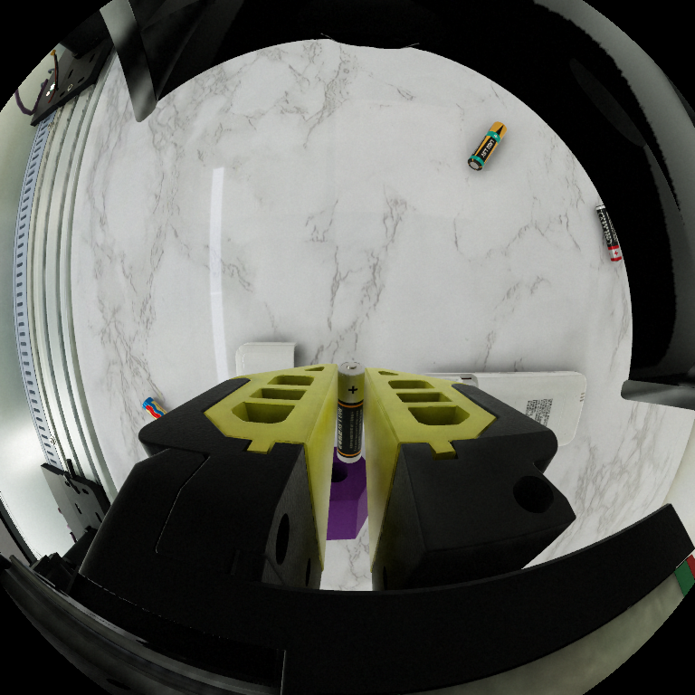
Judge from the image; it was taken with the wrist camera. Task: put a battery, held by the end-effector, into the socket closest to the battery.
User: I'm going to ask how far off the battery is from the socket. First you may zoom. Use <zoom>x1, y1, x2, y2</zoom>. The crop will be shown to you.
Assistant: <zoom>290, 370, 430, 510</zoom>
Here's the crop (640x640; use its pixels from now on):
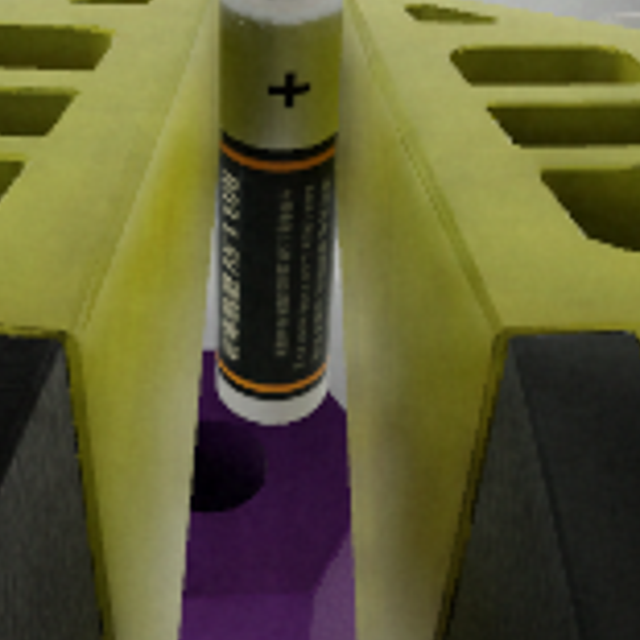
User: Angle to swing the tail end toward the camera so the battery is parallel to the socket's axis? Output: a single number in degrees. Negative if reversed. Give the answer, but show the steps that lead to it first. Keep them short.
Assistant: Leading end at (271, 388)
30 mm back along its center line: (278, 133)
If it were straight, that would be at (274, 155)
The difference has a component of 23.0 px away from the camera
At about 8.54 px/mm, that's 23.0 / 8.54 = 2.7 mm
Its tail end leans asin(2.7 / 30) = 5° that way, so its leading end points toward the camera
So: 5
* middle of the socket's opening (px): (210, 465)
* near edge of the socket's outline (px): (210, 513)
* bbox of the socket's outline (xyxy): [152, 419, 268, 513]
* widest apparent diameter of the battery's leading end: 110 px
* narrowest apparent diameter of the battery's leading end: 79 px
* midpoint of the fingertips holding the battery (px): (281, 24)
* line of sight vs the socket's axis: 34°
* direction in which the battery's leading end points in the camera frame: [-0.02, 0.90, 0.44]
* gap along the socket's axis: 12.1 mm
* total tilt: 5°
